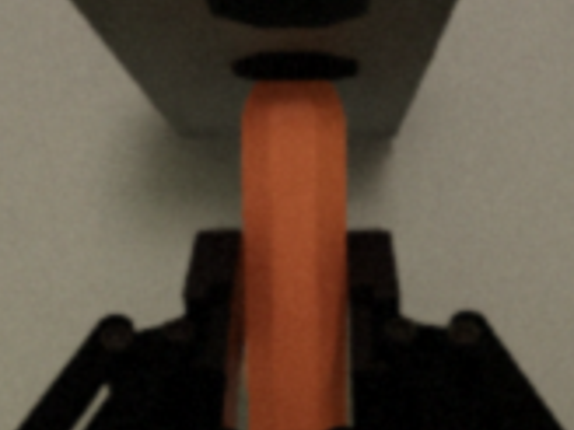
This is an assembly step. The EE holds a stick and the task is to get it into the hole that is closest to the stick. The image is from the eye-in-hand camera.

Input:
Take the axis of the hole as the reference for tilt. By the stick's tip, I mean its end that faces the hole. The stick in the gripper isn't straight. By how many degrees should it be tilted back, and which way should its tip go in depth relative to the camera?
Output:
14.4°, tip away from the camera
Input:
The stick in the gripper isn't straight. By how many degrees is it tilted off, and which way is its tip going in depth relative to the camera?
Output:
14.4°, tip toward the camera
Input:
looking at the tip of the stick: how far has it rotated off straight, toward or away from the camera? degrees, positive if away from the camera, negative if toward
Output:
-14.4°
